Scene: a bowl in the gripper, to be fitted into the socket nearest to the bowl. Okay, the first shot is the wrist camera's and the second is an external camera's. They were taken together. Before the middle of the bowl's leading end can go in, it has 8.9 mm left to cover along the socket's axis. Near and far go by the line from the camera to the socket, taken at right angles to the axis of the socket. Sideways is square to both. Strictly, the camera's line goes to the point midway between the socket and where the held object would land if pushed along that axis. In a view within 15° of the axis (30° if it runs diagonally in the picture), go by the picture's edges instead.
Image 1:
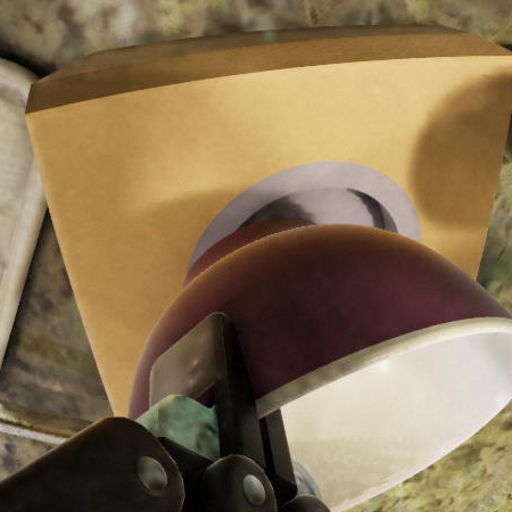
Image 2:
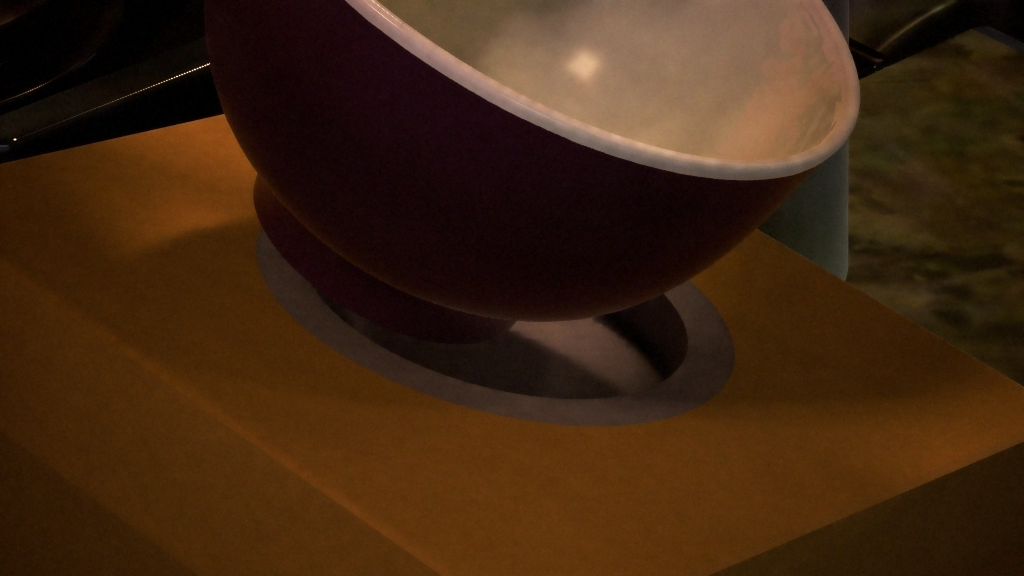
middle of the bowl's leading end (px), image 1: (260, 278)
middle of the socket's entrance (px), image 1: (309, 276)
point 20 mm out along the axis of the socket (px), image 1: (332, 313)
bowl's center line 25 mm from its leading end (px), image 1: (291, 342)
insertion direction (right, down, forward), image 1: [-0.28, -0.62, 0.73]
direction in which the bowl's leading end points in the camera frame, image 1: [-0.35, -0.76, 0.54]
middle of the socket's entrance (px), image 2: (497, 296)
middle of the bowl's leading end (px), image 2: (388, 244)
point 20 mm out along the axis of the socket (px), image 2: (525, 196)
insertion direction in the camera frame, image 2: [-0.24, 0.87, 0.44]
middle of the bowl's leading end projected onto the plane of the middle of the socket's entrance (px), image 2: (377, 289)
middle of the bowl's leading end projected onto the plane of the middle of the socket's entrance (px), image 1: (252, 262)
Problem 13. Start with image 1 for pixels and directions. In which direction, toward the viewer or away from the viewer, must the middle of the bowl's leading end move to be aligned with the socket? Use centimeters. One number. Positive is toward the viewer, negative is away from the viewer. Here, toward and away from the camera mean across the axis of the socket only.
-1.77
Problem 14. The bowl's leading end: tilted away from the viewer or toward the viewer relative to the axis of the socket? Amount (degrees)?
14° toward
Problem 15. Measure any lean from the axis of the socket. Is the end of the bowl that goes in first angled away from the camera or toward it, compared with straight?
toward
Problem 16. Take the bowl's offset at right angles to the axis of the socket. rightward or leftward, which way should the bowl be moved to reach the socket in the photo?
rightward
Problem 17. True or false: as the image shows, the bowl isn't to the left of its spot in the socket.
False
